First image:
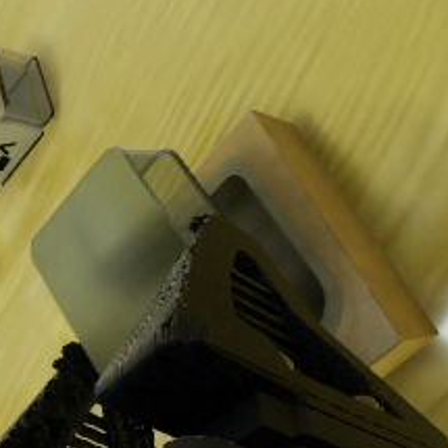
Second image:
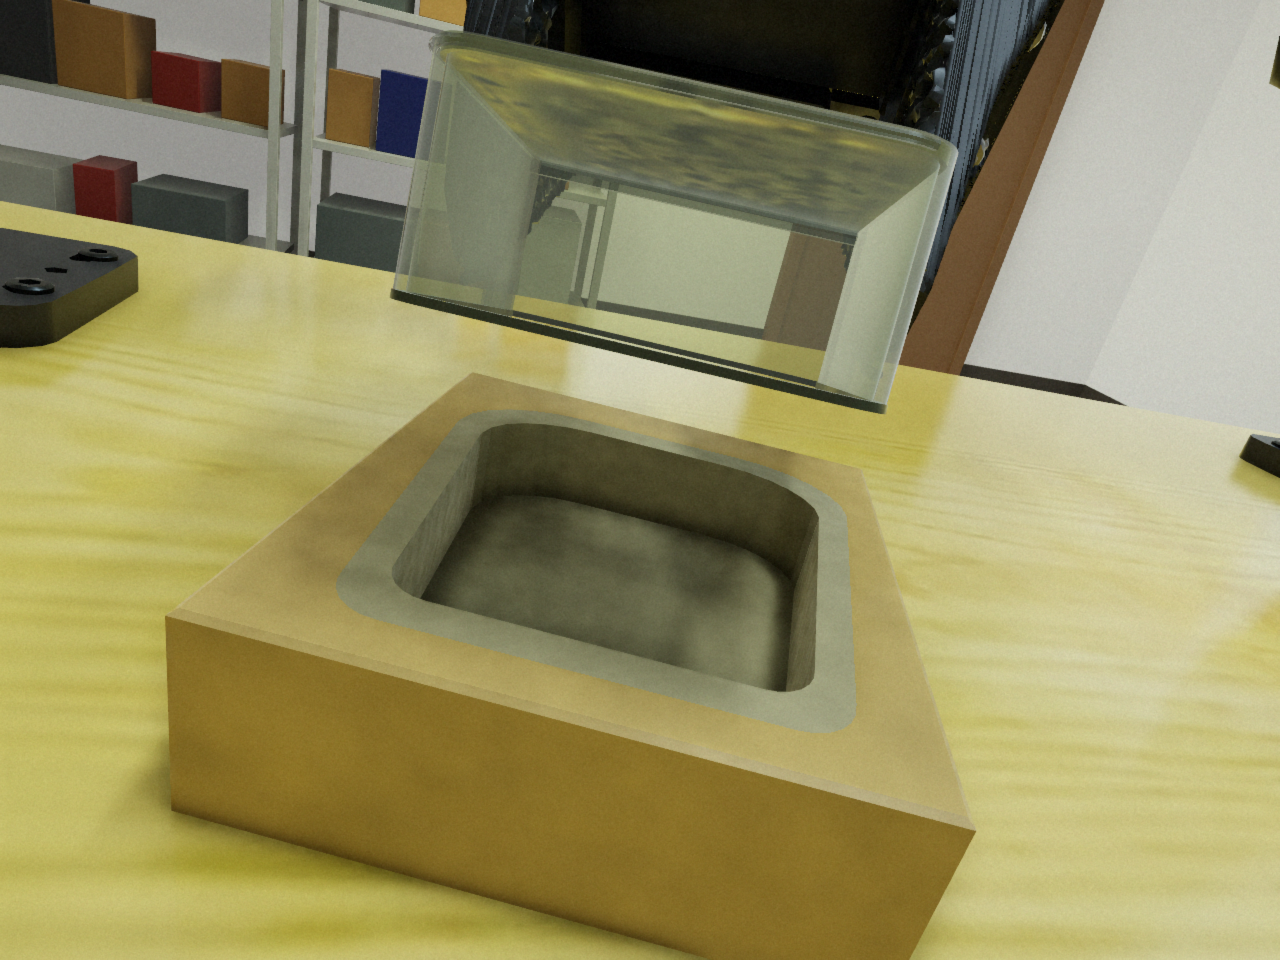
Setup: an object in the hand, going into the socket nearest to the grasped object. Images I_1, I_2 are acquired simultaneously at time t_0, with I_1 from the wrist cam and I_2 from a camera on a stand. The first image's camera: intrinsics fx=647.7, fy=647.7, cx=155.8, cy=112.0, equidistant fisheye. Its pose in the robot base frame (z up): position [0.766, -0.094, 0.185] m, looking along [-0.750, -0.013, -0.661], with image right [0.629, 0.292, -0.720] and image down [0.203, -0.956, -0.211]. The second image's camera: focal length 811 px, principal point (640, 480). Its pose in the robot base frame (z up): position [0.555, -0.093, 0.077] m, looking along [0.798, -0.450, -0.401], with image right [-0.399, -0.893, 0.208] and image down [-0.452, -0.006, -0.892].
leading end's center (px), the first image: (173, 272)
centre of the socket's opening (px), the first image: (229, 288)
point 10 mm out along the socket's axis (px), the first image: (208, 287)
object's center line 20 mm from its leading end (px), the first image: (128, 283)
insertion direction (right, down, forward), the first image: [0.72, 0.21, 0.66]
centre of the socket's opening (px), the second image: (633, 523)
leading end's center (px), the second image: (653, 352)
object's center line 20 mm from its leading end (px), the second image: (691, 188)
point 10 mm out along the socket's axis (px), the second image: (648, 459)
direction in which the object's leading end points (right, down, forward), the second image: [-0.22, 0.96, 0.18]
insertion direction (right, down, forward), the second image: [-0.21, 0.89, 0.40]
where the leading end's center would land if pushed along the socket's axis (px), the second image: (613, 529)
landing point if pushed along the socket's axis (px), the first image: (229, 275)

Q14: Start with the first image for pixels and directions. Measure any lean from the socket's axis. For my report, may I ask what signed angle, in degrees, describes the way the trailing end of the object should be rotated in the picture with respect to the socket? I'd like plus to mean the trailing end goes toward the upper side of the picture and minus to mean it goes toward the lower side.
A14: +10°

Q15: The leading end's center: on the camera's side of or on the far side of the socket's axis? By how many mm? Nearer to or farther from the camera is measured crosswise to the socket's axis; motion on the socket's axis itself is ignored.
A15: far side, 0.3 mm

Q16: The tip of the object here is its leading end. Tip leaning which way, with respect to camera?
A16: Away from the camera.

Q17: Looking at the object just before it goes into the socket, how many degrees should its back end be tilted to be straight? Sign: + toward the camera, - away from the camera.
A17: -9°
